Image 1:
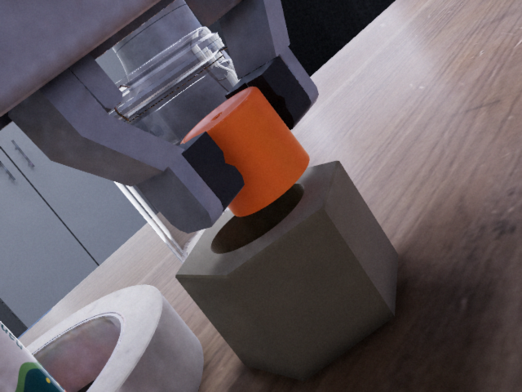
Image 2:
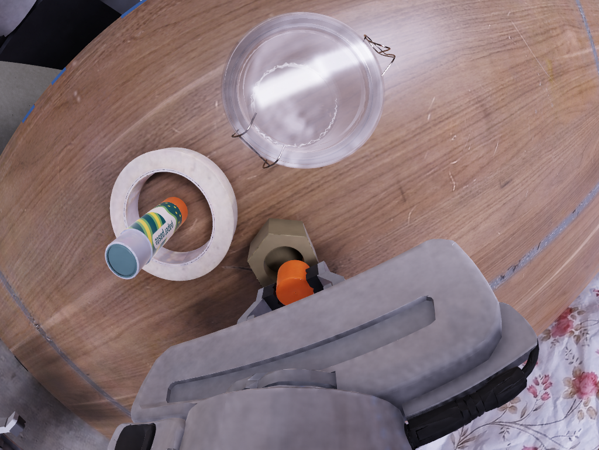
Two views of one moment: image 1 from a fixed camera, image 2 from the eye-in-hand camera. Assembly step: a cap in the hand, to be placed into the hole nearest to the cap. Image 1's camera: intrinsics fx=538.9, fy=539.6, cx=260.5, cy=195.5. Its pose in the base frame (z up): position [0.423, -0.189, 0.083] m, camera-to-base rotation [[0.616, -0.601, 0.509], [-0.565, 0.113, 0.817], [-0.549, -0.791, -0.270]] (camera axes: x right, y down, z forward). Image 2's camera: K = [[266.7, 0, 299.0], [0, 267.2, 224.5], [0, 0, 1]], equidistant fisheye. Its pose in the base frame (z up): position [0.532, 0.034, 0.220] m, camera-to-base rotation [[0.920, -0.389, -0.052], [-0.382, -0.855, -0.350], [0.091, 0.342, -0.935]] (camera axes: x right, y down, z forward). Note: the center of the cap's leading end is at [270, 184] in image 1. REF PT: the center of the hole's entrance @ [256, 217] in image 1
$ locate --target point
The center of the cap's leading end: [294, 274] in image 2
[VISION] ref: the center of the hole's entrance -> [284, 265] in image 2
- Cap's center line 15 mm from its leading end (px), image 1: [237, 142]
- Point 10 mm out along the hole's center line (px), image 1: [237, 189]
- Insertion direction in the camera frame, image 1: [0.55, 0.79, 0.27]
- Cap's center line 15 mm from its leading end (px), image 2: [294, 285]
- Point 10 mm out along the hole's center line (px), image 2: [284, 271]
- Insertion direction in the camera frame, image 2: [-0.09, -0.34, 0.94]
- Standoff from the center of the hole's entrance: 7 mm
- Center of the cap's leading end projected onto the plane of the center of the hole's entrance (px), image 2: [294, 270]
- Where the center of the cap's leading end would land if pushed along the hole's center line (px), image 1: [283, 203]
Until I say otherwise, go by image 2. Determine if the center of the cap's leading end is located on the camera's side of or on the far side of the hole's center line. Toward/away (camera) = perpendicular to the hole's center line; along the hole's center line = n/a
Far side
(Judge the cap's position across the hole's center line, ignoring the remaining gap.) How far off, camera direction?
6 mm too far from the camera.
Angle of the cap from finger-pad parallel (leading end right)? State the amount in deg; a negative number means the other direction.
0
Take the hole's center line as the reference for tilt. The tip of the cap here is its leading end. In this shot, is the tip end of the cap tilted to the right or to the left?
It's tilted to the right.
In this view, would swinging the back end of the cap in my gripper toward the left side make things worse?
Yes
